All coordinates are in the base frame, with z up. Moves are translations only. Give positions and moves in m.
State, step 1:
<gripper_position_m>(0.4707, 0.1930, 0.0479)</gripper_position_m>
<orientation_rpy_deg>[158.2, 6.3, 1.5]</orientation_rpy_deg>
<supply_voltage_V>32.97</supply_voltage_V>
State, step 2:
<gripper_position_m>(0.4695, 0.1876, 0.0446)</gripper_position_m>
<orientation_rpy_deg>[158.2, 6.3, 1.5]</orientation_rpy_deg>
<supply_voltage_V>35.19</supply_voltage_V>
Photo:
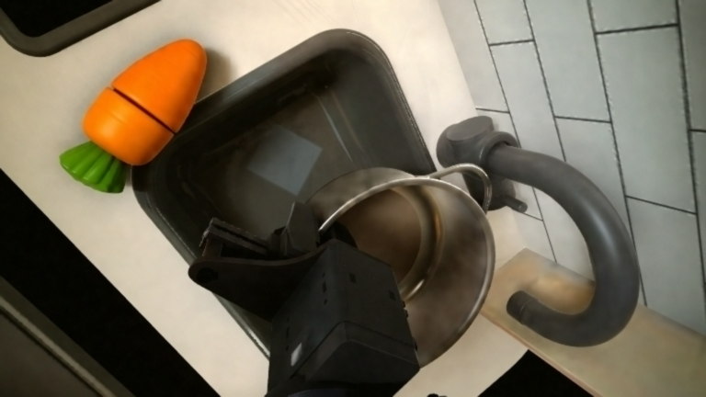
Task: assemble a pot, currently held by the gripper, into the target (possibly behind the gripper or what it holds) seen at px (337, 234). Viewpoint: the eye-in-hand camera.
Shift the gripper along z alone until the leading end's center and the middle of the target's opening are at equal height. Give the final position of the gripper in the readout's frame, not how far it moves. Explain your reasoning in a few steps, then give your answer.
Now at (0.4695, 0.1876, 0.0446)
Move by (0.0000, 0.0000, -0.0271)
x: 0.4695 + 0.0000 = 0.4695
y: 0.1876 + 0.0000 = 0.1876
z: 0.0446 - 0.0271 = 0.0175
=> (0.4695, 0.1876, 0.0175)
